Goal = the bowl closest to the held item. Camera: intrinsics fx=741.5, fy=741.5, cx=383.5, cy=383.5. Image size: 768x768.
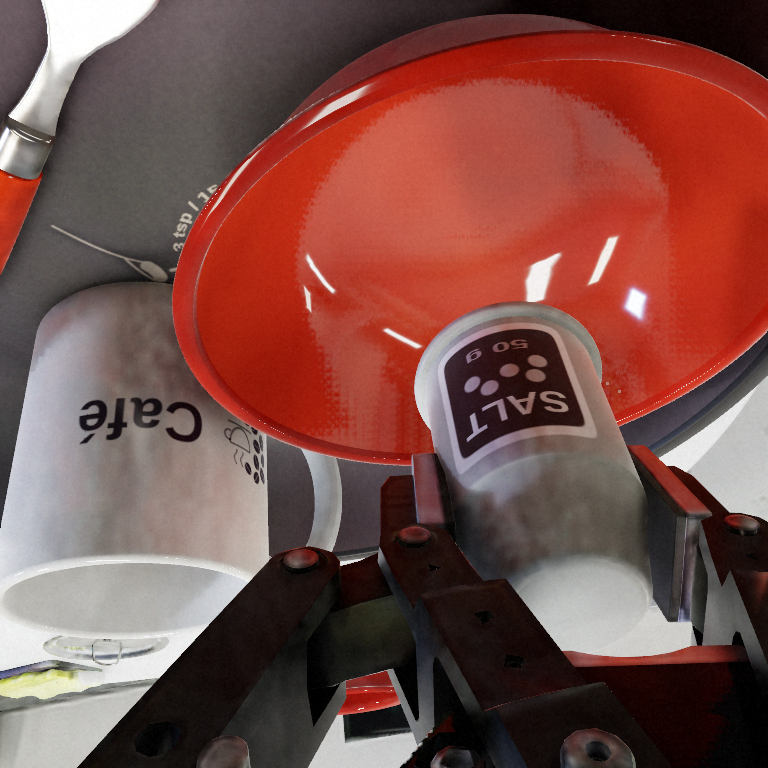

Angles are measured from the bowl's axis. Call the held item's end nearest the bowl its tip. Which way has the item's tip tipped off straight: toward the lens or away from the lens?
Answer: Away from the lens, by 23°.
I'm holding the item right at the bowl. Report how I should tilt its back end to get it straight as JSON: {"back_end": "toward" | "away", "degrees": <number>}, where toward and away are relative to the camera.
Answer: {"back_end": "away", "degrees": 23}
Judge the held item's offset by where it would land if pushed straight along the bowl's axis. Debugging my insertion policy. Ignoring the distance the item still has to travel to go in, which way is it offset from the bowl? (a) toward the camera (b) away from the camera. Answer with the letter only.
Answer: b
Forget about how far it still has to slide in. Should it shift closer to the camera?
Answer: Yes
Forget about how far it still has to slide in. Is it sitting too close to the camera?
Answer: No
